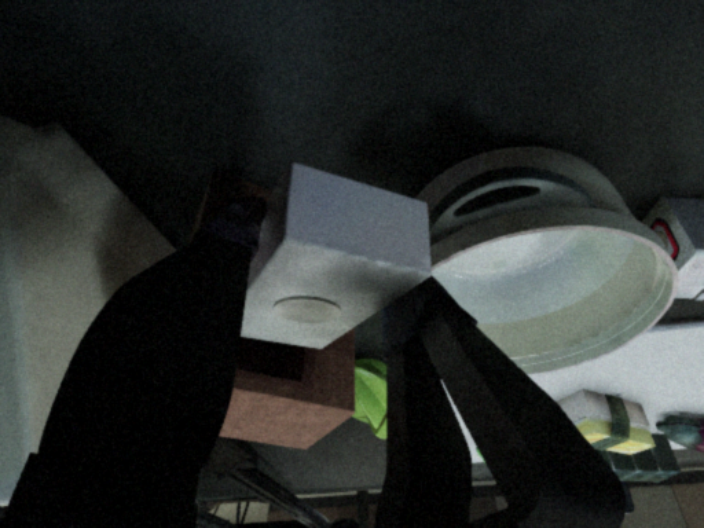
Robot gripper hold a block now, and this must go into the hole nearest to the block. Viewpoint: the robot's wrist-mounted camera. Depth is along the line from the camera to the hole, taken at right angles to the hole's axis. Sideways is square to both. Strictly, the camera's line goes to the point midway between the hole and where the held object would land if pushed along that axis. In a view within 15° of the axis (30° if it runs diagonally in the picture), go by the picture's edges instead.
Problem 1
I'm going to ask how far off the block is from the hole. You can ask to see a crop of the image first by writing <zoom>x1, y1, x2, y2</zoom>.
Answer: <zoom>160, 80, 480, 400</zoom>
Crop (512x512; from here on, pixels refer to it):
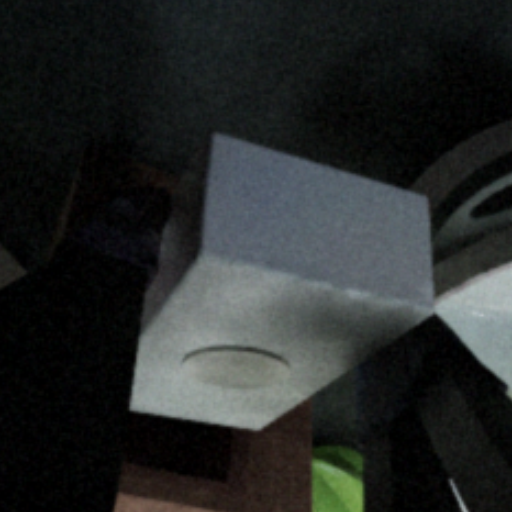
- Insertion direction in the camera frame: [-0.46, 0.56, 0.69]
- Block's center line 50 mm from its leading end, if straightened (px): [280, 236]
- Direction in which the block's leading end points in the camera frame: [-0.43, 0.39, 0.81]
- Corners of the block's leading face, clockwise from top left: [104, 310], [264, 342], [259, 432], [89, 405]
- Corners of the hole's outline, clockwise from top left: [74, 352], [234, 393], [229, 483], [53, 447]
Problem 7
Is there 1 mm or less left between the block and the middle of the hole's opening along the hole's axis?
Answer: No
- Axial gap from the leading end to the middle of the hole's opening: 17.1 mm
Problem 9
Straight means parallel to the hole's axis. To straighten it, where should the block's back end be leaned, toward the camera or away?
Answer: It should be leaned away from the camera.
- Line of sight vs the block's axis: 25°
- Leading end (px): [183, 372]
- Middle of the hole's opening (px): [151, 418]
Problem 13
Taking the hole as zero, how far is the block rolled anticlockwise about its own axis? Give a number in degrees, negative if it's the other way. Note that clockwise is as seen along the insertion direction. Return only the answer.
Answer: 4
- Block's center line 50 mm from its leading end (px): [269, 281]
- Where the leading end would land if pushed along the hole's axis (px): [158, 406]
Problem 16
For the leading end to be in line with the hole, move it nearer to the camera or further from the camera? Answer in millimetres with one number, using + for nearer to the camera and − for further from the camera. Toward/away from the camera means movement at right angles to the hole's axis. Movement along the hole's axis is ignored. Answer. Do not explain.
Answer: 3.7
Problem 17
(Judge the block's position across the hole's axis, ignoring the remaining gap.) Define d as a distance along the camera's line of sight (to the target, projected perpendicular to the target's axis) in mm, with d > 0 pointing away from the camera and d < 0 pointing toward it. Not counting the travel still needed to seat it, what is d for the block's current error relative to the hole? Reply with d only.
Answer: 3.7
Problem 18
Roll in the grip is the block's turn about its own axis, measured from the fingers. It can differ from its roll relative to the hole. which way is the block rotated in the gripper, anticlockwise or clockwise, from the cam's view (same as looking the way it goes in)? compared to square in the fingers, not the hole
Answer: anticlockwise
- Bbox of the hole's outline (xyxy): [53, 352, 234, 483]
